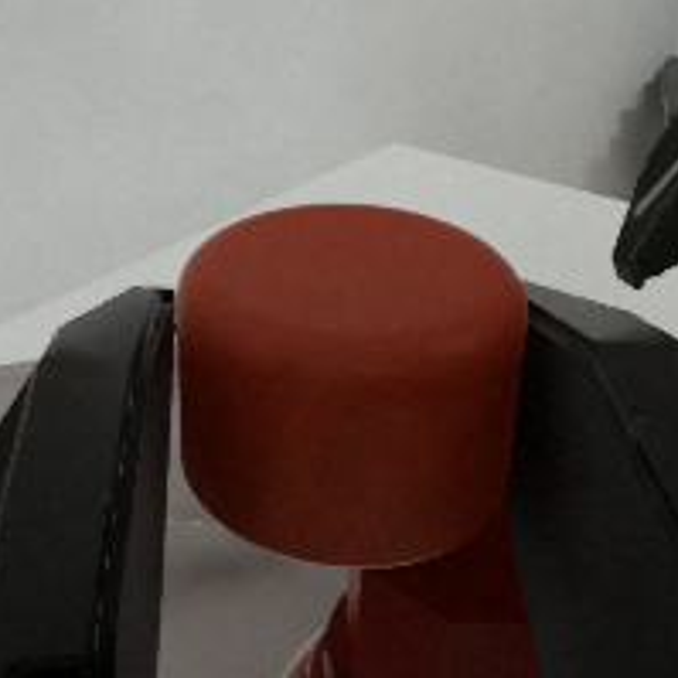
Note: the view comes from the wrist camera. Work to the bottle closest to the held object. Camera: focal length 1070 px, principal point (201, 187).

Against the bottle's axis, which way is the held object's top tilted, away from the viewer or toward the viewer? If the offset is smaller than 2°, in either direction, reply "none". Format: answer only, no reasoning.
none
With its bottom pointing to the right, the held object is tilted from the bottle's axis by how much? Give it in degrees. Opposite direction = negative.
0
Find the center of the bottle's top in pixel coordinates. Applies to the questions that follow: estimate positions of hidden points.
(477, 531)
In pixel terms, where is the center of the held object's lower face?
(341, 454)
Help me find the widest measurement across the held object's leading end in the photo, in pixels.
328 px
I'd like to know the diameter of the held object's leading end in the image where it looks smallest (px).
202 px
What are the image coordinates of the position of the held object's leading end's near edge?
(320, 568)
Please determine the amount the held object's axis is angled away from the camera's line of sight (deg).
53°
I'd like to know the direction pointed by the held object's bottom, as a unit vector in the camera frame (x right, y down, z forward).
[0.02, 0.92, 0.40]
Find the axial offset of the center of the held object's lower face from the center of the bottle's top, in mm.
8.9 mm
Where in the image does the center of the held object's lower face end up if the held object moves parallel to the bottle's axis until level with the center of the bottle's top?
(337, 530)
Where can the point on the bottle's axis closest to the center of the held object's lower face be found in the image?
(486, 455)
